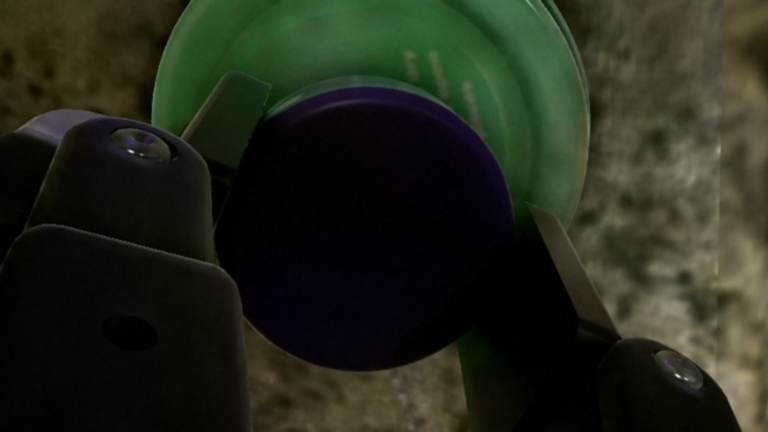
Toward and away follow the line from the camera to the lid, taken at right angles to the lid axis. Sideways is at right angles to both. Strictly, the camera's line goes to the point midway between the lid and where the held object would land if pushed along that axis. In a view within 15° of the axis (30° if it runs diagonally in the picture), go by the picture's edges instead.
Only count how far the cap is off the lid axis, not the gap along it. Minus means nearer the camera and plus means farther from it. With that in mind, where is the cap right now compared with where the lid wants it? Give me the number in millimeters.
+5.6 mm

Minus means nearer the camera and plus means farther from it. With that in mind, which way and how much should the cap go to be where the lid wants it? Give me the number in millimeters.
-5.6 mm

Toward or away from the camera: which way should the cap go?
Toward the camera

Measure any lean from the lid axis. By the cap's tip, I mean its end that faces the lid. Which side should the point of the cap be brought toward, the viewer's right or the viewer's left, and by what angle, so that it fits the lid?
The viewer's right, 10°

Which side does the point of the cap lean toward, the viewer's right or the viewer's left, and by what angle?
The viewer's left, 10°

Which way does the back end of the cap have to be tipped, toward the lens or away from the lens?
Away from the lens

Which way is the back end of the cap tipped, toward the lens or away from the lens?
Toward the lens

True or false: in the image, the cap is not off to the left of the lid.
True

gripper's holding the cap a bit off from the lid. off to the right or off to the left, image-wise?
to the right

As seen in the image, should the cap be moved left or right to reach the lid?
Left
